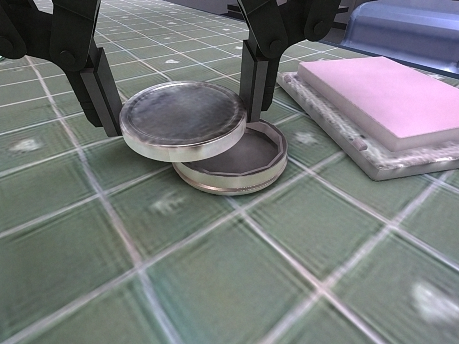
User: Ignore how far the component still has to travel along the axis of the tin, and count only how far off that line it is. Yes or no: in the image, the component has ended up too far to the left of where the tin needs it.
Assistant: Yes
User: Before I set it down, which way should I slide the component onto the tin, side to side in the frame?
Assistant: Right
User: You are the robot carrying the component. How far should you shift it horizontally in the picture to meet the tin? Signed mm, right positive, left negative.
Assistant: +23.9 mm
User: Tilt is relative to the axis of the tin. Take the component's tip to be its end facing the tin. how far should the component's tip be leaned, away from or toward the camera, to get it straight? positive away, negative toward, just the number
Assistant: -4°
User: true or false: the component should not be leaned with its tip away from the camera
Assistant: true
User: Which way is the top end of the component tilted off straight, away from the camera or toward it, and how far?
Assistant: Toward the camera, 4 degrees
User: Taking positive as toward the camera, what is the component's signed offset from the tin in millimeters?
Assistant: -7.5 mm
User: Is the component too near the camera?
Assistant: No
